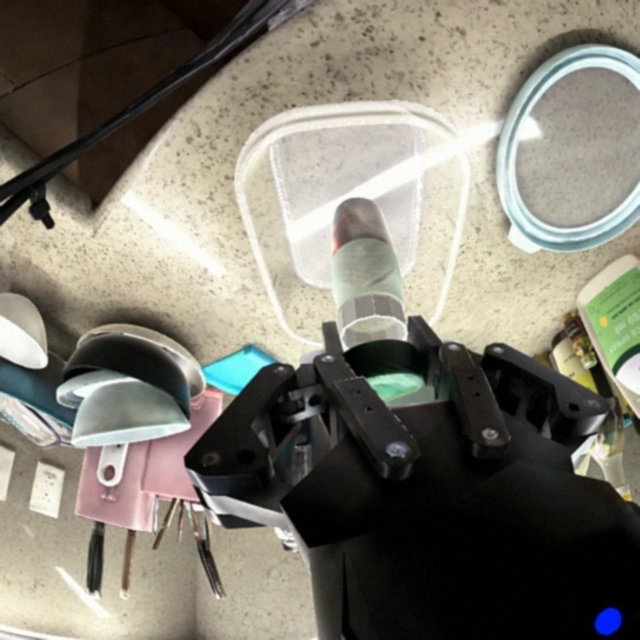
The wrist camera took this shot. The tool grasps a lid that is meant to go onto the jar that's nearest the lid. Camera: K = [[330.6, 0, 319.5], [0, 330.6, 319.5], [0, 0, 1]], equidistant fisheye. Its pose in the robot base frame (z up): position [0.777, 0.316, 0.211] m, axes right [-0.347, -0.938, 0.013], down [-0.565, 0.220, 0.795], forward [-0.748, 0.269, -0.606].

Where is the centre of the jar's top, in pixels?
(373,336)
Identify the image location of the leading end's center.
(377,359)
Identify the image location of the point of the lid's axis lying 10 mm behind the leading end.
(380,377)
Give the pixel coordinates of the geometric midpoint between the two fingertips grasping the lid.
(371,333)
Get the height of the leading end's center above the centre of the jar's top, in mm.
13.5
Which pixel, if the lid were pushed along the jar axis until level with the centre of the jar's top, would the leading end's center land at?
(374,336)
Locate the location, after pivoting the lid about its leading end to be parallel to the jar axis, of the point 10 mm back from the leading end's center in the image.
(379,376)
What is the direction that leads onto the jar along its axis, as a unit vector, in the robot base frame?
[0.00, 0.00, -1.00]
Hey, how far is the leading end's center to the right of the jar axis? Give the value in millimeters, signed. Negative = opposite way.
0.2
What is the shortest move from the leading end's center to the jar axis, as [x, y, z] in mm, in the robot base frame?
[0.4, 0.2, 0.0]
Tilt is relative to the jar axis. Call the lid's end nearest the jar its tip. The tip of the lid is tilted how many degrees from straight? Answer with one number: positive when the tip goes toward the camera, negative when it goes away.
+5°
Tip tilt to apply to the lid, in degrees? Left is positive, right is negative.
-2°
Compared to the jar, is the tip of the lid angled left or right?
Left.
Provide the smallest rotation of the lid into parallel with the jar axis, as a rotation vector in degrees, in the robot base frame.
[-2, 5, 0]
